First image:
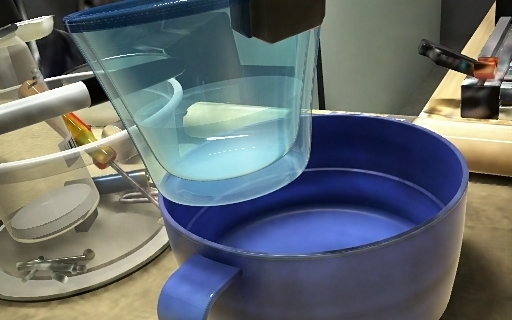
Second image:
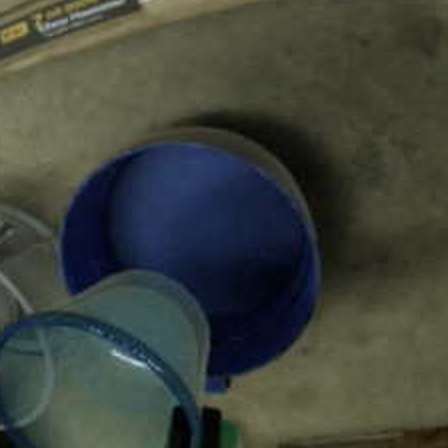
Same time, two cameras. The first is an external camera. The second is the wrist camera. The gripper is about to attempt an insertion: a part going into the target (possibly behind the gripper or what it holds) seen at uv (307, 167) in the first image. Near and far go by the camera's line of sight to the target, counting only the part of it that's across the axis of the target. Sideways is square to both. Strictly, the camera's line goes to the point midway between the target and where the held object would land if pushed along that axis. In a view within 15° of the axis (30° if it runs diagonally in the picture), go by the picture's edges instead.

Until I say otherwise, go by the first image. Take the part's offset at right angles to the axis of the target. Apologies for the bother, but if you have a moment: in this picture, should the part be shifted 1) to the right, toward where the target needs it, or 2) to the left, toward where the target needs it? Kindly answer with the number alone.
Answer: 1
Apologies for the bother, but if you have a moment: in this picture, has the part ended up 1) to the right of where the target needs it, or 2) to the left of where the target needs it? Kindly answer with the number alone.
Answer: 2
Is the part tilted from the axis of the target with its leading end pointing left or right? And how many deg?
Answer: Right, 3°
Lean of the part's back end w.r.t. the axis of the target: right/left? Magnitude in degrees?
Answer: Left, 3°
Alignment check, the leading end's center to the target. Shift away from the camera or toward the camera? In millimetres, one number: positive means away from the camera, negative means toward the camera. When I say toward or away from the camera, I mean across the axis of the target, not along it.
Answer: 6.0
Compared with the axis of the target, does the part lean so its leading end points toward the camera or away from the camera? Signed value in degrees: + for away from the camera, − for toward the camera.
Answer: -5
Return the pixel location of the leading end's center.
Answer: (234, 174)
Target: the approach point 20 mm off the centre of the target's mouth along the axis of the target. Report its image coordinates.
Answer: (302, 114)
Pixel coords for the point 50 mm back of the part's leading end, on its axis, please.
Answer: (202, 28)
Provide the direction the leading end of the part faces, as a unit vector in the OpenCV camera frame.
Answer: [0.18, 0.92, 0.34]
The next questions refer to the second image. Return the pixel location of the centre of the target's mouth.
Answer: (182, 275)
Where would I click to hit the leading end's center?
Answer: (150, 324)
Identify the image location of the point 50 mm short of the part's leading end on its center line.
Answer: (98, 400)
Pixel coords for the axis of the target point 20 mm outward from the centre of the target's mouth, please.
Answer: (170, 301)
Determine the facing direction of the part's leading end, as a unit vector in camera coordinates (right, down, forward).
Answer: [0.34, -0.55, 0.77]
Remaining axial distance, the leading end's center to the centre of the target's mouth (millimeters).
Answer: 3.8 mm
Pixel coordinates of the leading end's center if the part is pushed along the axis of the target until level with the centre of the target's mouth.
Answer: (152, 319)
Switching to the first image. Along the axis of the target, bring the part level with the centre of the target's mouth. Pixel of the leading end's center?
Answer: (235, 184)
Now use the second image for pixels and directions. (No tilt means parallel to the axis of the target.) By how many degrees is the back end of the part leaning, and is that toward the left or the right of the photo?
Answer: 5°, toward the left.
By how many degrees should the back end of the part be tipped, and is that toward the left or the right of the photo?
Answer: 5°, toward the right.
